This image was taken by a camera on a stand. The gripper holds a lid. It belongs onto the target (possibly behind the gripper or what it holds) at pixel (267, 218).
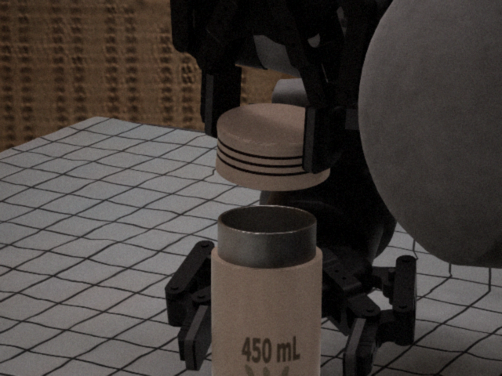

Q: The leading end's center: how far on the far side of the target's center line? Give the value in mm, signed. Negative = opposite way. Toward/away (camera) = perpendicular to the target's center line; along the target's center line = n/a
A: -4.9
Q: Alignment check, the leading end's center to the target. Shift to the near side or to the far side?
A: Far side
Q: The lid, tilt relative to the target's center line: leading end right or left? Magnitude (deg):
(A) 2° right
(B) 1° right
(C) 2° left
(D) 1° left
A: C
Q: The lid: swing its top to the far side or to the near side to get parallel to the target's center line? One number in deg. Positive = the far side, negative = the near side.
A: 7
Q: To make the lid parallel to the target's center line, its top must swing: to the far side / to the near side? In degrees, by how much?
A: Far side, 7°
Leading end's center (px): (272, 168)
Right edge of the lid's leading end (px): (330, 171)
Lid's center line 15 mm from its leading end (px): (273, 143)
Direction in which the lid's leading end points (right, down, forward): [-0.04, 0.92, 0.39]
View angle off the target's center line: 73°
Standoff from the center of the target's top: 30.3 mm
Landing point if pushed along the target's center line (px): (272, 221)
